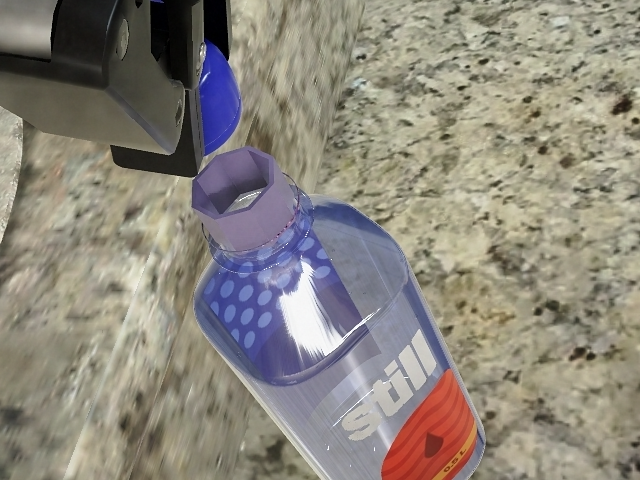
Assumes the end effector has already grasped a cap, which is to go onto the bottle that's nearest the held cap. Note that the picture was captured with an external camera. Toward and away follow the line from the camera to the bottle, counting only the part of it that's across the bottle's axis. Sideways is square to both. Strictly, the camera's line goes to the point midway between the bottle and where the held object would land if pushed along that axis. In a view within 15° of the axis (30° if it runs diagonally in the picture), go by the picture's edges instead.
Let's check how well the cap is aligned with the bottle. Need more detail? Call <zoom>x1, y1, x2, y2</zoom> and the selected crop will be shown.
<zoom>70, 20, 330, 280</zoom>
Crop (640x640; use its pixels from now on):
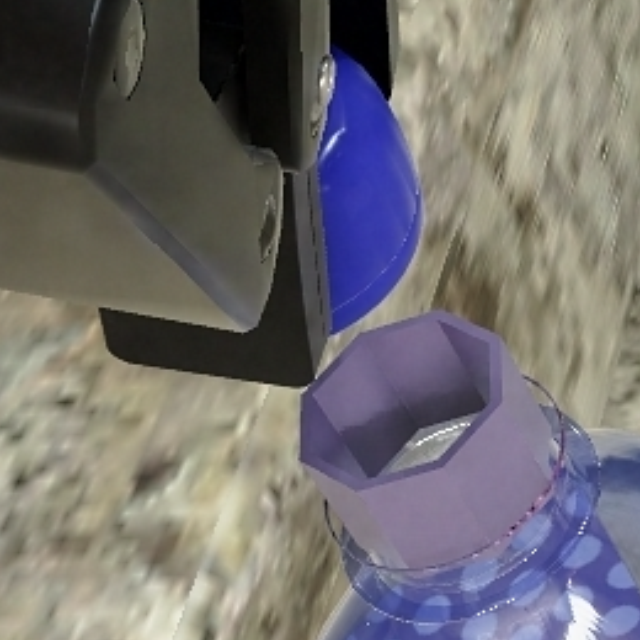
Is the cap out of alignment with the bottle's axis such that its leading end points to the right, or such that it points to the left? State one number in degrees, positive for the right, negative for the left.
-4
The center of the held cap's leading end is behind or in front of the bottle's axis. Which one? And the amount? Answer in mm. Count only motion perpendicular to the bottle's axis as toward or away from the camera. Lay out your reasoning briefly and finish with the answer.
Leading end at (287, 242), bottle at (399, 397)
Gap along the axis ≈ 21.2 mm
Pushed straight on, it lands at (367, 368)
Its miss has a component of 41.9 px away from the viewer
Scale that way ≈ 5.81 px/mm
Offset = 41.9 / 5.81 = 7.2 mm
Answer: 7.2 mm behind
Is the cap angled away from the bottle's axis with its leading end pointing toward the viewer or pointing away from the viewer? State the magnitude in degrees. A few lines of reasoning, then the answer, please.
If it were straight, the cap would be seen about 53° from end-on
It's seen about 42° from end-on
Its back end leans 53 - 42 = 11° toward the viewer, so its leading end points away from the viewer
Answer: 11° away
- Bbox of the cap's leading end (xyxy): [151, 131, 426, 360]
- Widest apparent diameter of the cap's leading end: 286 px
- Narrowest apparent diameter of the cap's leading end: 214 px
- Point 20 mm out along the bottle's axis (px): (325, 278)
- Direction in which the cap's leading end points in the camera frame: [0.18, 0.50, 0.84]
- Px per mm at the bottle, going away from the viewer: 5.9
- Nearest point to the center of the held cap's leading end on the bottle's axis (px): (320, 271)
